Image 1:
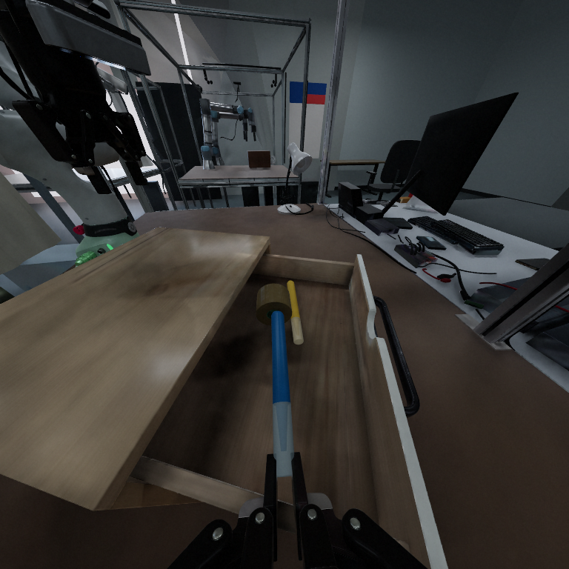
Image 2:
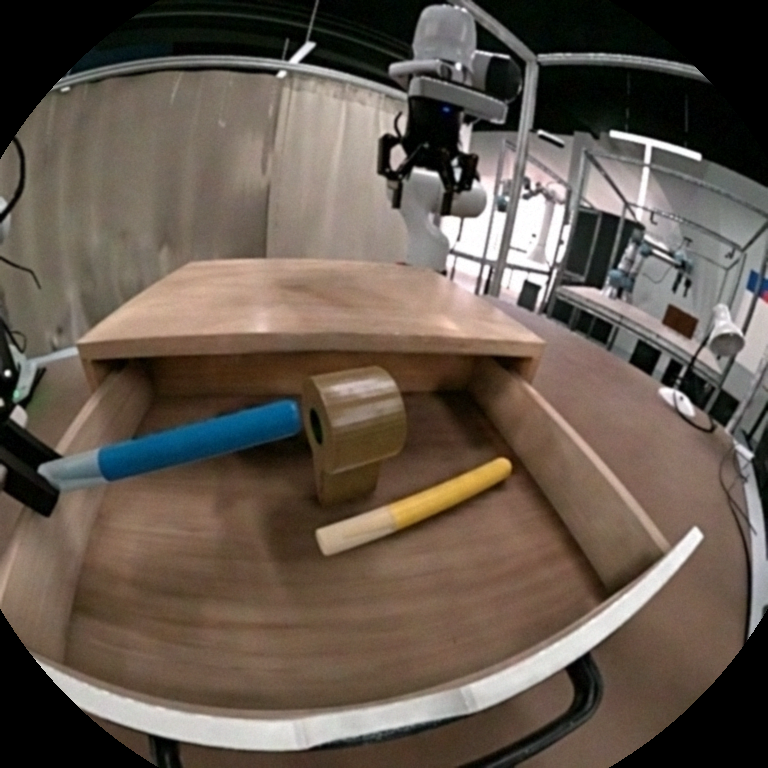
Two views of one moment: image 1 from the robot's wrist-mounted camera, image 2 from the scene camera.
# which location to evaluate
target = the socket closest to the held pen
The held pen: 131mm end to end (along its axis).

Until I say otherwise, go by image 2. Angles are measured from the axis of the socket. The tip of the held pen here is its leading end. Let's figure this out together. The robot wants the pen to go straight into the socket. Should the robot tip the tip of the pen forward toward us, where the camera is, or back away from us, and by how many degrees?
Back away from us, 4 degrees.

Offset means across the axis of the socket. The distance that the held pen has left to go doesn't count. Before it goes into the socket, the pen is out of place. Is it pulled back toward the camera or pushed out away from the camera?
Pulled back

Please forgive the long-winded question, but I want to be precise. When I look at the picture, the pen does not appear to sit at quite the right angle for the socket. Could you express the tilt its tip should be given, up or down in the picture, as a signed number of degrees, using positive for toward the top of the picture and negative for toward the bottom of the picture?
-3°

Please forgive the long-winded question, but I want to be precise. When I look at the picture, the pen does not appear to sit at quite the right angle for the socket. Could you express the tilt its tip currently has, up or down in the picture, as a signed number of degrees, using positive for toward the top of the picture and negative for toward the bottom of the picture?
+3°

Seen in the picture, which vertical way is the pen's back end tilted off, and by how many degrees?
Down, 3°

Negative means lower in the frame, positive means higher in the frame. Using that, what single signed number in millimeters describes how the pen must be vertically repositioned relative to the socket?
-6.8 mm

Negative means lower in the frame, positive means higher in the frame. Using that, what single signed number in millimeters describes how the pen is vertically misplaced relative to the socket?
+6.8 mm
